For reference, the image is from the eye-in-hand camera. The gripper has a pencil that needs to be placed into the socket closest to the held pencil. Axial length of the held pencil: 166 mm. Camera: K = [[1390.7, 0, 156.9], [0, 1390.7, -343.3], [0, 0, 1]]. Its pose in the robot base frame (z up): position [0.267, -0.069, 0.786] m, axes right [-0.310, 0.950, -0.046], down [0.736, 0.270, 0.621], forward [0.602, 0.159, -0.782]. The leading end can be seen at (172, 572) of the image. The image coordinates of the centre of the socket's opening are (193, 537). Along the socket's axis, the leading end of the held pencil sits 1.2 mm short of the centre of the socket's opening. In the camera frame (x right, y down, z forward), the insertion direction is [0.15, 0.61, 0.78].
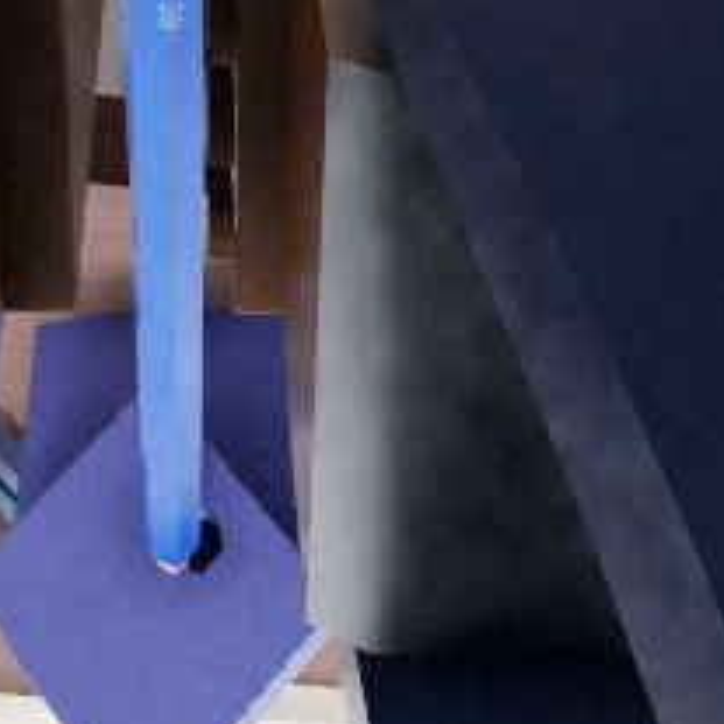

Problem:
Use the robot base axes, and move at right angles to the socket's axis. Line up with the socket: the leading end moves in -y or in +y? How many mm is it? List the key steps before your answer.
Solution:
Move right ≈ 2.7 mm, along [-0.45, 0.90, -0.01]
Move down in the image ≈ -4.2 mm, along [0.21, 0.12, 0.97]
y: 2.7 × 0.9 + -4.2 × 0.12 = 1.9 mm
Answer: +y, 1.9 mm
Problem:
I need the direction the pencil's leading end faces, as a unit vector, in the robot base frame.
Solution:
[0.95, 0.32, 0.03]
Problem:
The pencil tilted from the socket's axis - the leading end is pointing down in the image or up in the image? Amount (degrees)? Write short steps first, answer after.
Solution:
Leading end at (172, 572)
50 mm back along its center line: (169, 396)
If it were straight, that would be at (107, 530)
The difference has a component of 136.0 px up in the image
At about 10.32 px/mm, that's 136.0 / 10.32 = 13.2 mm
Its rear end leans asin(13.2 / 50) = 15° that way, so its leading end points down in the image
Answer: Down, 15°
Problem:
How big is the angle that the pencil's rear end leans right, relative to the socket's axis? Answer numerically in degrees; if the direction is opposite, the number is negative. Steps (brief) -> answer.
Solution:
Leading end at (172, 572)
50 mm back along its center line: (169, 396)
If it were straight, that would be at (107, 530)
The difference has a component of 58.2 px right
At about 8.9 px/mm, that's 58.2 / 8.9 = 6.5 mm
Its rear end leans asin(6.5 / 50) = 7° that way, so its leading end points left
Answer: 7
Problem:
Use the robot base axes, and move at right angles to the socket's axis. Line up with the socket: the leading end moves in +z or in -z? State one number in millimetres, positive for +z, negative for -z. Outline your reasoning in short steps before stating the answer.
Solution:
Move right ≈ 2.7 mm, along [-0.45, 0.90, -0.01]
Move down in the image ≈ -4.2 mm, along [0.21, 0.12, 0.97]
z: 2.7 × -0.01 + -4.2 × 0.97 = -4.1 mm
Answer: -4.1
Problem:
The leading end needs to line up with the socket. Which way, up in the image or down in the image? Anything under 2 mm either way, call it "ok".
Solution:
Up
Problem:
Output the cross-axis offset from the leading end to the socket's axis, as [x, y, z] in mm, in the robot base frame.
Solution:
[-2.1, 2.0, -4.1]
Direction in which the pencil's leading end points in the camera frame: [0.01, 0.80, 0.60]
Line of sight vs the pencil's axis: 20°
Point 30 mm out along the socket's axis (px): (161, 509)
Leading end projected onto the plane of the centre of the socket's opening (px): (174, 573)
